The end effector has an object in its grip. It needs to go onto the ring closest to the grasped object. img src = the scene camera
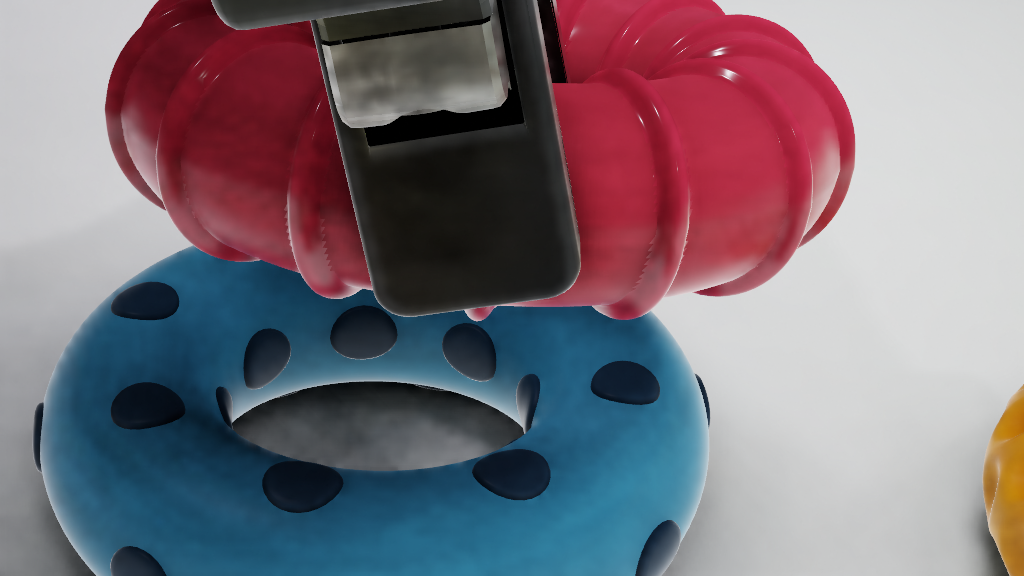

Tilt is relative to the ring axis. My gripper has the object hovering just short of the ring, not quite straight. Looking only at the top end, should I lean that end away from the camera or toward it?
Toward the camera.

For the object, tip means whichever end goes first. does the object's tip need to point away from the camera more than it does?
yes

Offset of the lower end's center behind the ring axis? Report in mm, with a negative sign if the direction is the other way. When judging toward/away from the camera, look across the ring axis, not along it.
-7.0

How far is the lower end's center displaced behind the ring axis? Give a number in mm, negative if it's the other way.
-7.0

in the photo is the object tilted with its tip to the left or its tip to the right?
left

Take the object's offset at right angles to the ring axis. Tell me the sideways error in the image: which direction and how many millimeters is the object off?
Right, 12.5 mm

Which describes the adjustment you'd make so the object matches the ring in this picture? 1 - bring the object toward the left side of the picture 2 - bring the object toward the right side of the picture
1
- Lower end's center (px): [473, 223]
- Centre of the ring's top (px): [378, 334]
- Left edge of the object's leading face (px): [167, 199]
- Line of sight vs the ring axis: 58°
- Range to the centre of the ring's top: 27.5 cm
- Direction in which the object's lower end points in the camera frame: [-0.09, 0.94, 0.33]
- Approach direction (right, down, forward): [-0.06, 0.86, 0.51]
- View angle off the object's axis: 72°
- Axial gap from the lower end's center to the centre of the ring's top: 22.6 mm
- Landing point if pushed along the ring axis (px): [466, 364]
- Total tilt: 11°
